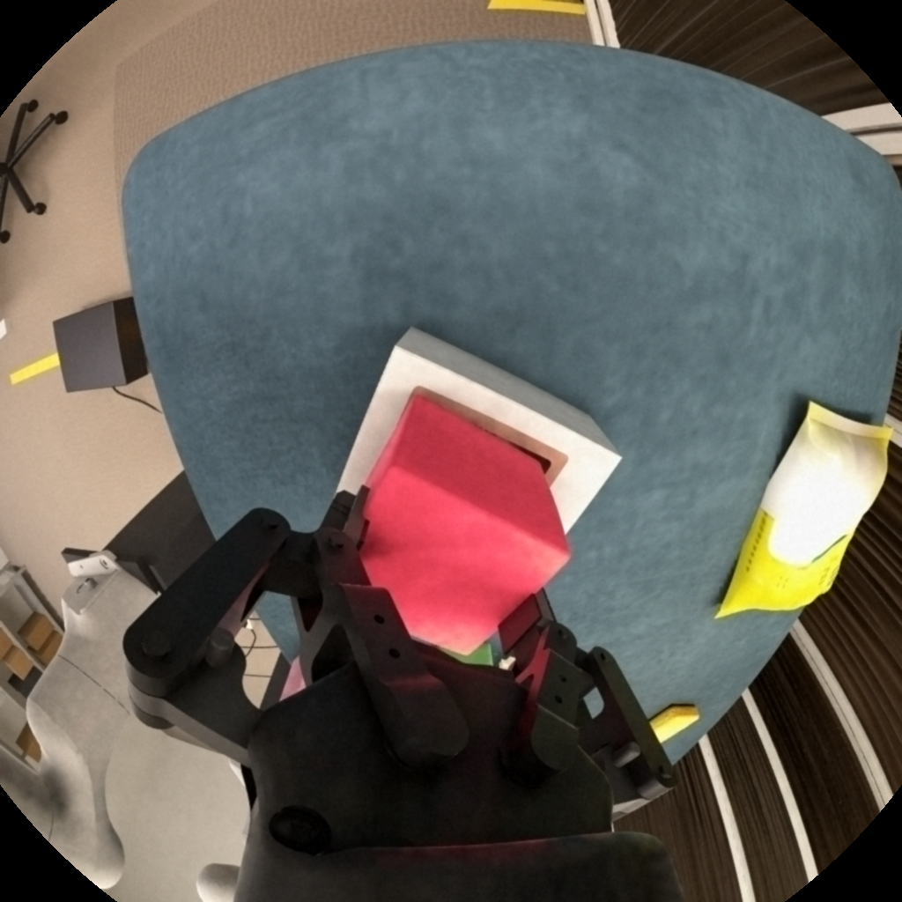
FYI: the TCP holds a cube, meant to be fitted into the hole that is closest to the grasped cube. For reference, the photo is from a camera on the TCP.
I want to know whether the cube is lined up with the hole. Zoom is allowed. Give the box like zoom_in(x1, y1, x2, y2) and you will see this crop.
zoom_in(260, 250, 670, 660)
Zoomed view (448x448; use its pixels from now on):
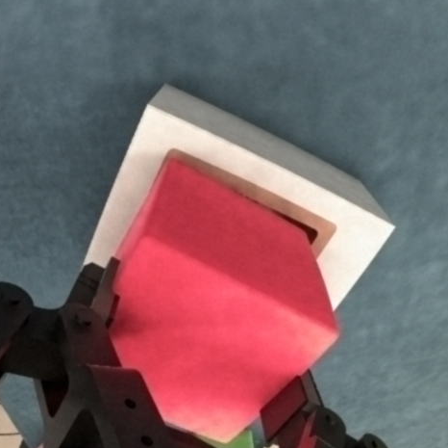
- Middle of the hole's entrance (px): (216, 261)
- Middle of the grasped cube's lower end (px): (201, 253)
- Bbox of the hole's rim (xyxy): [121, 165, 320, 337]
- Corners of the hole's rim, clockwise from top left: (178, 165), (320, 231), (247, 337), (121, 288)
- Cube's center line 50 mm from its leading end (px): (196, 325)
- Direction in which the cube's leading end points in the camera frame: [0.03, -0.45, 0.89]
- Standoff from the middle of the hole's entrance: 2.3 mm
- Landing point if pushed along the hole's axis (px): (202, 250)
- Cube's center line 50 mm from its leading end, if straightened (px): (196, 324)
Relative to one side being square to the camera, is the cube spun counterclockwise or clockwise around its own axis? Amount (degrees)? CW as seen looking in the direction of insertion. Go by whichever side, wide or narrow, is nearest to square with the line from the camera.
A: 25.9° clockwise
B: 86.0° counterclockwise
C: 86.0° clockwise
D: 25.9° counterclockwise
A
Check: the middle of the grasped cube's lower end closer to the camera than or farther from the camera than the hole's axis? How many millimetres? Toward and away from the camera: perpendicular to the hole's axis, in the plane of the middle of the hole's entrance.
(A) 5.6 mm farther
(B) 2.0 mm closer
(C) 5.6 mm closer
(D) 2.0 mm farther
C
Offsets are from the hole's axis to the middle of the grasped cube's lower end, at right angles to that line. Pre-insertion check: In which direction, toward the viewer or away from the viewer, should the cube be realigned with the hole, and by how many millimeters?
Away from the viewer, 5.6 mm
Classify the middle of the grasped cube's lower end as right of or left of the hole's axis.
Left
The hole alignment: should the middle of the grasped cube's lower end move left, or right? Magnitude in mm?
Right, 7.1 mm
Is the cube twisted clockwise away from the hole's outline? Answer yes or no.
Yes
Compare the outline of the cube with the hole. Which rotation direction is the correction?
Counterclockwise
